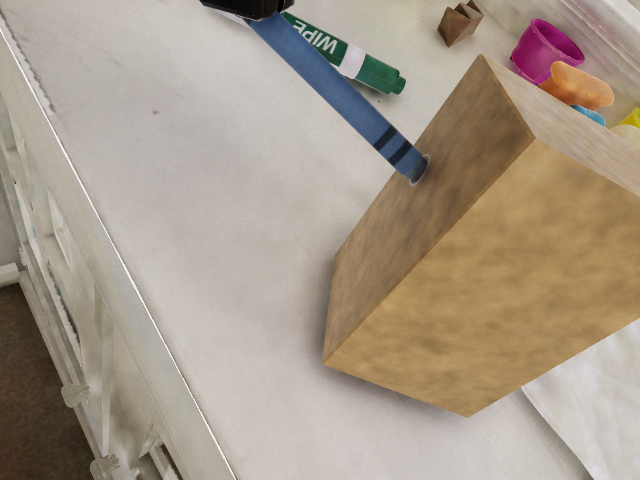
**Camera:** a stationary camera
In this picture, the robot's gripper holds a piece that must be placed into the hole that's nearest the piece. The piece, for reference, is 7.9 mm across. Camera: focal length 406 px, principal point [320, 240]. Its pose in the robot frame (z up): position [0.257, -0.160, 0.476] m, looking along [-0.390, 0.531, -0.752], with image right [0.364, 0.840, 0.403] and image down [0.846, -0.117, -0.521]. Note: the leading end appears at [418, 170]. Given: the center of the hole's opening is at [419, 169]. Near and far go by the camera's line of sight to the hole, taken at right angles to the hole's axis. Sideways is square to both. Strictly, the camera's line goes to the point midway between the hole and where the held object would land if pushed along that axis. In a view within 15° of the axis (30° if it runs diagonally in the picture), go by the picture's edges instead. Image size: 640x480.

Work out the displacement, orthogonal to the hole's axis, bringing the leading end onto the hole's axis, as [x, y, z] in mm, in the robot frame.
[-3.0, 2.1, -2.1]
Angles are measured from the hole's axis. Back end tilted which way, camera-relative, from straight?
Away from the camera.
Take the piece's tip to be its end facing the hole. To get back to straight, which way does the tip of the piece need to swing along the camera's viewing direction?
Away from the camera
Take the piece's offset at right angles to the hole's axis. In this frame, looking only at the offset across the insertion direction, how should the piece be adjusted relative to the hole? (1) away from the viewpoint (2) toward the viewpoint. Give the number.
1
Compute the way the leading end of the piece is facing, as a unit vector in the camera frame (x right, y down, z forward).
[0.73, 0.68, 0.10]
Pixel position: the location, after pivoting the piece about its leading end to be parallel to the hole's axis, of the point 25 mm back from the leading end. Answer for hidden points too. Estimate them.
[339, 131]
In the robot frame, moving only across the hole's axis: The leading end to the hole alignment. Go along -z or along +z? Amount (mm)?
2.1 mm -z
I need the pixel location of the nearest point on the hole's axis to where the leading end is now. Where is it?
[414, 167]
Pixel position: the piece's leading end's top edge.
[427, 161]
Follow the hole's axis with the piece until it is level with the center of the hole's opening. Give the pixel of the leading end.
[423, 173]
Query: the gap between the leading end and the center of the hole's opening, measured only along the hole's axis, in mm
1.7
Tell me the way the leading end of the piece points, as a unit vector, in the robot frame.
[0.80, 0.59, -0.13]
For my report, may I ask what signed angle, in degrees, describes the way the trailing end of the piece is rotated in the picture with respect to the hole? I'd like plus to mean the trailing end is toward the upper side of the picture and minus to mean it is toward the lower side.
+17°
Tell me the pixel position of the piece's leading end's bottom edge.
[408, 180]
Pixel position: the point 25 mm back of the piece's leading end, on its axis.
[354, 108]
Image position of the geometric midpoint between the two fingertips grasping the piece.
[245, 6]
